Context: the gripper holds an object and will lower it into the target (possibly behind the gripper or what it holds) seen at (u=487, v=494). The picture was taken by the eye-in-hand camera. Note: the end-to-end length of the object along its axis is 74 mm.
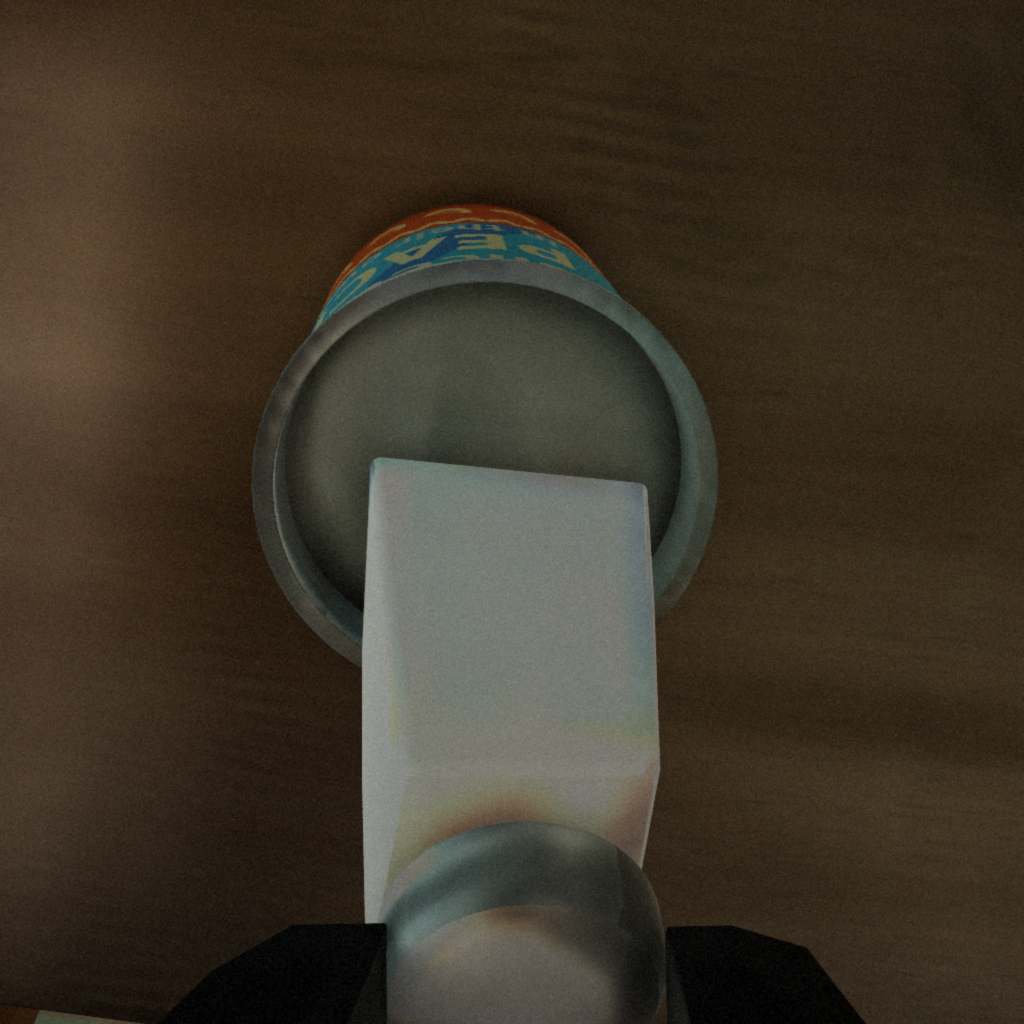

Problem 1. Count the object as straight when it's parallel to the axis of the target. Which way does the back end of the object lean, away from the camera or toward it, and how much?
Away from the camera, 8 degrees.
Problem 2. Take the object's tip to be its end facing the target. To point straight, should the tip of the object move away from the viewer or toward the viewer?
away
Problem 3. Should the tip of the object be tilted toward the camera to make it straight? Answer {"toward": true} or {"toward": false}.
{"toward": false}
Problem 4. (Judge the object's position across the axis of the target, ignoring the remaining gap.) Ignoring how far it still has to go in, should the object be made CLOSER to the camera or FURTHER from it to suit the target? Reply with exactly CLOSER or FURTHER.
CLOSER
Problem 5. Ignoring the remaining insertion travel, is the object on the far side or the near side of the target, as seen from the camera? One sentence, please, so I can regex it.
It is on the far side.
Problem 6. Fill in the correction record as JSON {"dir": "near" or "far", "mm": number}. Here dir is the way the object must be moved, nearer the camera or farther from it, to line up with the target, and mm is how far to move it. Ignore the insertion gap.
{"dir": "near", "mm": 9.1}
